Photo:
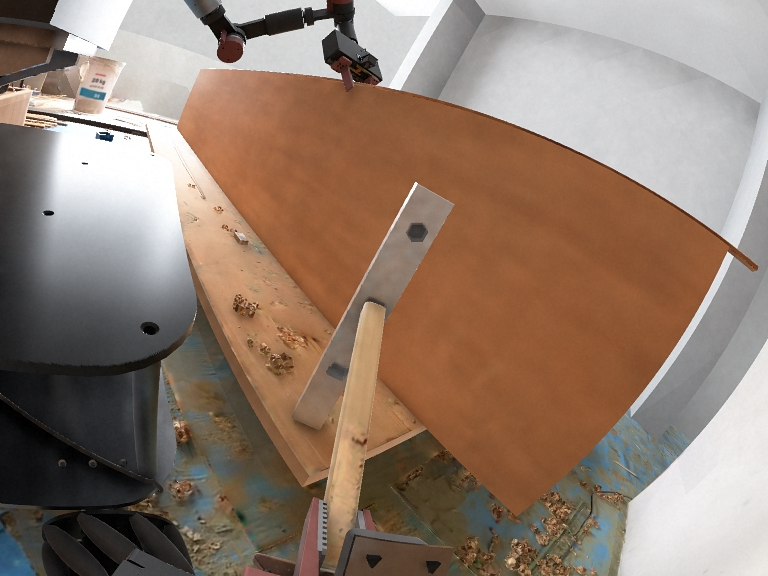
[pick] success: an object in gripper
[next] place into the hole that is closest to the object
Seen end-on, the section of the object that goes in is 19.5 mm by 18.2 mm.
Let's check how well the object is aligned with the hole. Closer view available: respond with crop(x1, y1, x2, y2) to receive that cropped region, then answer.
crop(320, 260, 420, 360)
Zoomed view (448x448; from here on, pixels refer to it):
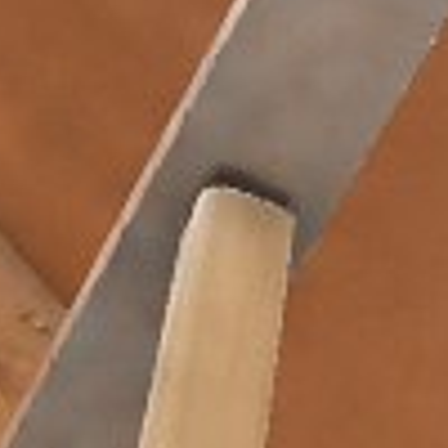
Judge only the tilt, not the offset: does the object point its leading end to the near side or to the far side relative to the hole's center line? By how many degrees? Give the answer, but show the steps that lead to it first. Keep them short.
Leading end at [238, 224]
50 mm back along its center line: [210, 392]
If it were straight, that would be at [223, 345]
The difference has a component of 51.0 px to the far side
At about 5.05 px/mm, that's 51.0 / 5.05 = 10.1 mm
Its rear end leans asin(10.1 / 50) = 12° that way, so its leading end points to the near side
Final answer: Near side, 12°
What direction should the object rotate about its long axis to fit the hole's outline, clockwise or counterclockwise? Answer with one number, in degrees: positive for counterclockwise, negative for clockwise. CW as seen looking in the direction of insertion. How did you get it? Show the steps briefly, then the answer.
Across its leading end, its midline runs from [196, 209] to [280, 239]
Matched to the hole, that would run from [198, 205] to [278, 242]
So it's rolled about 6° counterclockwise
Final answer: -6
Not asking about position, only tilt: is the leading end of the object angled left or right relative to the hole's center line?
Right
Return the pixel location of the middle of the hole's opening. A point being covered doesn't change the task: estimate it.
[239, 217]
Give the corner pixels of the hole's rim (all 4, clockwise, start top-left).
[216, 157], [306, 202], [262, 276], [173, 233]
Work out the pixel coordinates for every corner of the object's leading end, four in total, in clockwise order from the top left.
[210, 177], [295, 208], [265, 269], [183, 239]
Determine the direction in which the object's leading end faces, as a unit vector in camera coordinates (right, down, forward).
[0.07, -0.53, 0.85]
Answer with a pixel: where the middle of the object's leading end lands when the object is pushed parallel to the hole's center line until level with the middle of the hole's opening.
[239, 216]
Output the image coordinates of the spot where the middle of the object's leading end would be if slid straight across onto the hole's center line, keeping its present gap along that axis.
[238, 225]
